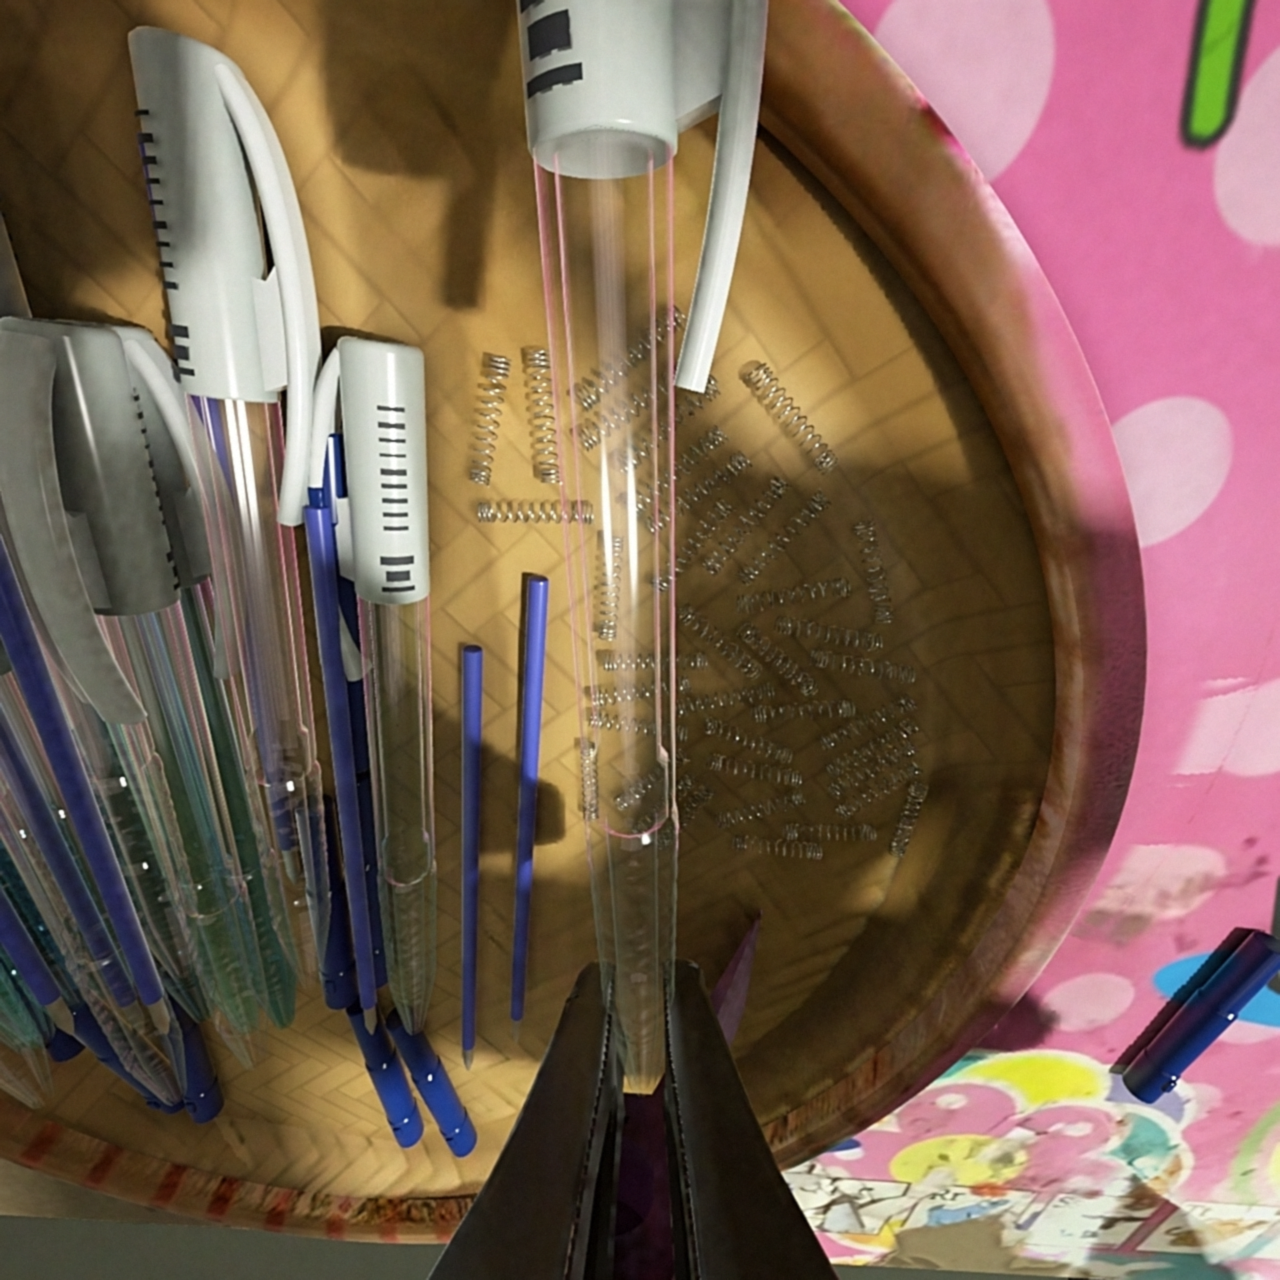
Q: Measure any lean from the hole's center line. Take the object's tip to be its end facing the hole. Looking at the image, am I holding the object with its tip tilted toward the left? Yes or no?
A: No
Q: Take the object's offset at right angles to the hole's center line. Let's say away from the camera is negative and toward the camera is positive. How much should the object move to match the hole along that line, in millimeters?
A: +9.2 mm
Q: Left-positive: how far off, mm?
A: -2.9 mm
